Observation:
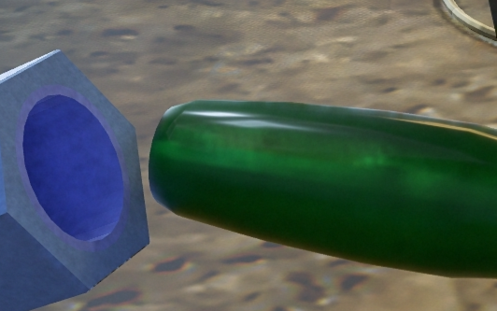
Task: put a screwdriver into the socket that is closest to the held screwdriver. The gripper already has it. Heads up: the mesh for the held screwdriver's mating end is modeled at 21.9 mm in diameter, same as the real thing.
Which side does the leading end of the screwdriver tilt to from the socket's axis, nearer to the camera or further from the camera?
nearer
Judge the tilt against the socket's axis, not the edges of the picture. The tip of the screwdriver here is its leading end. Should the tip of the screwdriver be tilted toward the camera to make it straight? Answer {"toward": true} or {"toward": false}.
{"toward": false}
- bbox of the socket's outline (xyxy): [22, 94, 123, 241]
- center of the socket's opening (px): (74, 167)
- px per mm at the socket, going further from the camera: 3.8
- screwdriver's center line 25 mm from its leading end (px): (307, 176)
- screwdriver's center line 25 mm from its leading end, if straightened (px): (289, 106)
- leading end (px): (160, 154)
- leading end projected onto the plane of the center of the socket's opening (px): (126, 166)
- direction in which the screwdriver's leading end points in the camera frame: [-0.87, -0.18, 0.46]
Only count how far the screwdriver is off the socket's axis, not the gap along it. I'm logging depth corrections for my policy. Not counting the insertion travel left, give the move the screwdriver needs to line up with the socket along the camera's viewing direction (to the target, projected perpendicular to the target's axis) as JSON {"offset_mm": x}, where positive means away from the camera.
{"offset_mm": -13.3}
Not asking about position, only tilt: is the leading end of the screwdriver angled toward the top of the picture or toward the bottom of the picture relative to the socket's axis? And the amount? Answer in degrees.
27° up
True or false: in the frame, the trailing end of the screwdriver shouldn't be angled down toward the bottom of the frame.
True
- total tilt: 27°
